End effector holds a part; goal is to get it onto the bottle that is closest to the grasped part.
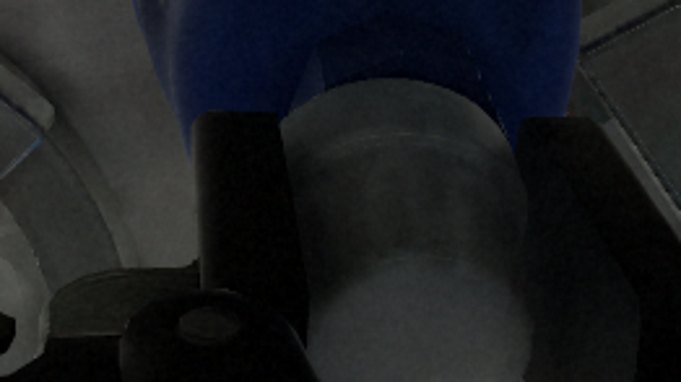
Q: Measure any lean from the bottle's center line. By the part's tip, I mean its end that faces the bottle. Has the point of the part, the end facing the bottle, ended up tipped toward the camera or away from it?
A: Toward the camera
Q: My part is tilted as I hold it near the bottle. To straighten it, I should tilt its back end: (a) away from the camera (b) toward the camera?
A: b
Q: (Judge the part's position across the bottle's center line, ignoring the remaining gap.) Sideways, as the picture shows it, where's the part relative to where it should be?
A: Too far left
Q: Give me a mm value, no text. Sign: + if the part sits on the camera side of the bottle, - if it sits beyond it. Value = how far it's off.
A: -2
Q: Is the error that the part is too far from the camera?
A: Yes
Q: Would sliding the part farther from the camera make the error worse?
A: Yes
